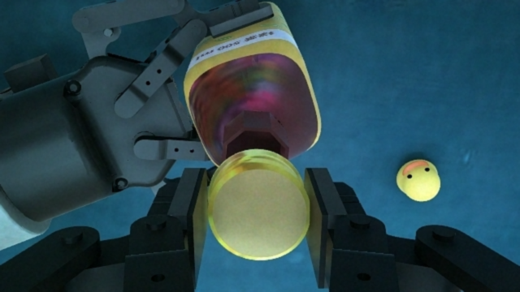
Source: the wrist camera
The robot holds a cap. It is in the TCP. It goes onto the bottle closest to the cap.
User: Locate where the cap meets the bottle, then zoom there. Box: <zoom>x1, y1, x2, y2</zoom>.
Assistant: <zoom>150, 100, 320, 270</zoom>
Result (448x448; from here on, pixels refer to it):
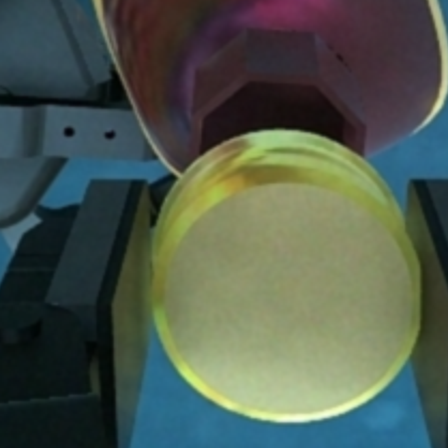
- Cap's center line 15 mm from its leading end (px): (282, 282)
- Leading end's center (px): (280, 251)
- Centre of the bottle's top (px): (276, 154)
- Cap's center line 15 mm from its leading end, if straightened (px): (283, 313)
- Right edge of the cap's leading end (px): (406, 245)

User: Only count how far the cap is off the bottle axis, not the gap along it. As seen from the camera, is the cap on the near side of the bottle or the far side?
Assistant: far

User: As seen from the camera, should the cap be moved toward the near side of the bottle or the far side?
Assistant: near
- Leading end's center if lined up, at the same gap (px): (279, 235)
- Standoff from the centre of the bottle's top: 24.8 mm

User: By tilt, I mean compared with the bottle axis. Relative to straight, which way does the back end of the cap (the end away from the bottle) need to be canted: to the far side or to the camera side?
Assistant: Far side

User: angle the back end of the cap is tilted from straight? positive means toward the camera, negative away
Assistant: +15°
